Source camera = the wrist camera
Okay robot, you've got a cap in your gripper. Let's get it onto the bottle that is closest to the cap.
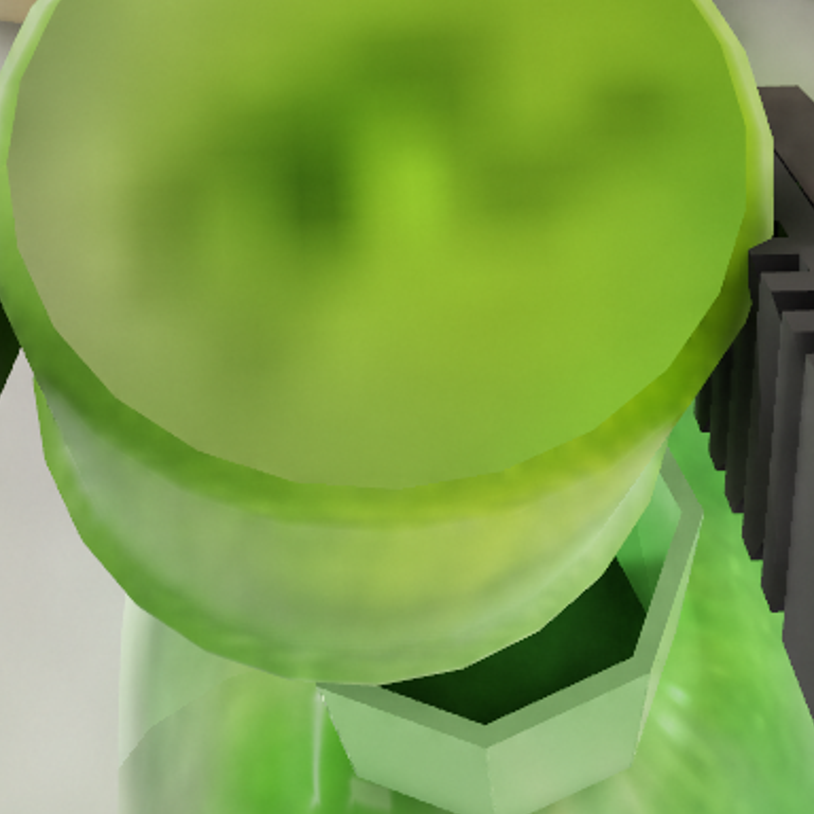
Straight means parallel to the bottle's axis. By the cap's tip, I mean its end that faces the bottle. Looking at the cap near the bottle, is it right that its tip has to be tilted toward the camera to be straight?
Yes
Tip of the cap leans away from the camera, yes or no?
Yes
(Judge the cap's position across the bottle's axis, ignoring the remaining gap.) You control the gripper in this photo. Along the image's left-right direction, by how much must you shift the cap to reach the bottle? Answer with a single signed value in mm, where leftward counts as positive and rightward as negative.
-6 mm
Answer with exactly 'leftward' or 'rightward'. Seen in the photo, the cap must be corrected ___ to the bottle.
rightward
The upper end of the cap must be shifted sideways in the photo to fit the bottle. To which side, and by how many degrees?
Left, 3°
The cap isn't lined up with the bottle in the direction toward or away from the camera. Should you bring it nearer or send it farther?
Nearer
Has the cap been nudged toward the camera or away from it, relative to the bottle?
Away from it
